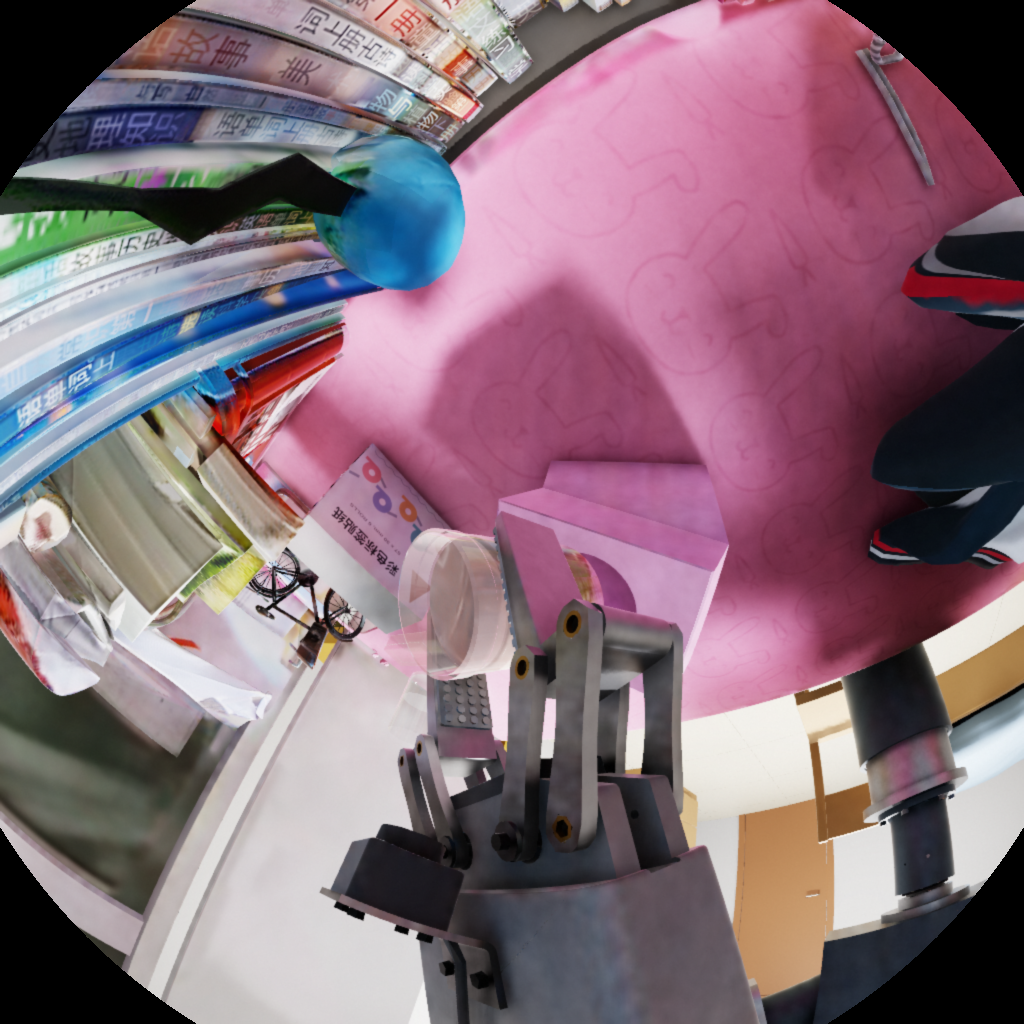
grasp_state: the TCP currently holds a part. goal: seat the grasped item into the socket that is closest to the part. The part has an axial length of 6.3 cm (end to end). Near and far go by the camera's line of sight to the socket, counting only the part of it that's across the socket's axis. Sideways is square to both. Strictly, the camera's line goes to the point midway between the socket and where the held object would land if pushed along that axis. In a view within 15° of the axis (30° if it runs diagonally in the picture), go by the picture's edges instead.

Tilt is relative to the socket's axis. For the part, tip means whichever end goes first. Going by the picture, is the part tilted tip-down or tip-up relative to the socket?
tip-down
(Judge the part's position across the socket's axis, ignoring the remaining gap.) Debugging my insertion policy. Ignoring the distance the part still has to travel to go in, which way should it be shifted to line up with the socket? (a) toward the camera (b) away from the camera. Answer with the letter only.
b
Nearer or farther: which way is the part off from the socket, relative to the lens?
Nearer
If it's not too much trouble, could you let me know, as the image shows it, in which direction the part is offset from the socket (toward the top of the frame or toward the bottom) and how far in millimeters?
Toward the top of the frame, 8.4 mm
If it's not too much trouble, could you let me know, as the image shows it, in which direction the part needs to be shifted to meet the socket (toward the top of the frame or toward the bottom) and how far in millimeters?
Toward the bottom of the frame, 8.4 mm
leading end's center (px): [556, 601]
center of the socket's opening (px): [583, 603]
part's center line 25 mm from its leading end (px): [513, 602]
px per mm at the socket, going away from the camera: 1.6
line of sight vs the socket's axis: 36.1°
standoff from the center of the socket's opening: 26.8 mm
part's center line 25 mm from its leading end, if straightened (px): [523, 623]
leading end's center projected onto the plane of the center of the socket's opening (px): [584, 581]
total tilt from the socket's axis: 21.6°
